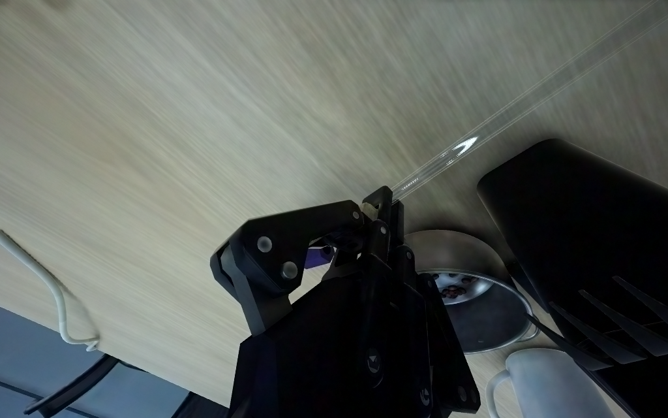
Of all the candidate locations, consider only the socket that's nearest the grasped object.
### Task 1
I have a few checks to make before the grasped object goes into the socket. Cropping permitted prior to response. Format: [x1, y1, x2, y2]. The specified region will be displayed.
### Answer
[280, 210, 380, 310]
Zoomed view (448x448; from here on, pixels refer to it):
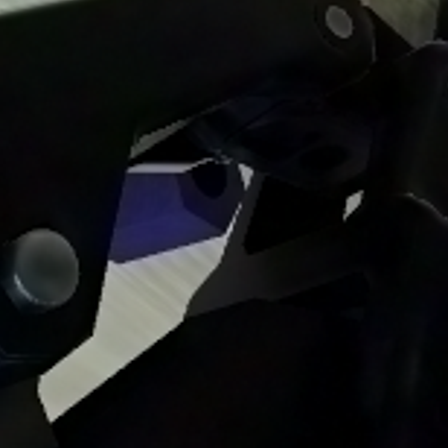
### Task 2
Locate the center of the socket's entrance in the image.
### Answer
(207, 165)
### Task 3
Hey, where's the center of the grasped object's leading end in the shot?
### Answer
(213, 140)
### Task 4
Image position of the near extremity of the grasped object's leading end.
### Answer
(198, 145)
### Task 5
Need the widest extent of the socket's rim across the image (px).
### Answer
66 px
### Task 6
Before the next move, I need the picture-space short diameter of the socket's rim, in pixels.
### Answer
35 px
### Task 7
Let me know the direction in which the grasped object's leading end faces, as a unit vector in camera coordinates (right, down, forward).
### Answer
[-0.69, 0.54, 0.47]
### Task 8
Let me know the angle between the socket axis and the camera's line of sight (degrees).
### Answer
57 deg
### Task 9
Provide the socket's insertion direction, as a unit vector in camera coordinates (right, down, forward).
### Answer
[-0.82, 0.33, 0.46]
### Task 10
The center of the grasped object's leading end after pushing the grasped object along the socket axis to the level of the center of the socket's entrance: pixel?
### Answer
(194, 146)
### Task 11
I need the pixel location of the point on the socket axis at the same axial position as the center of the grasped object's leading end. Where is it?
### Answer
(226, 159)
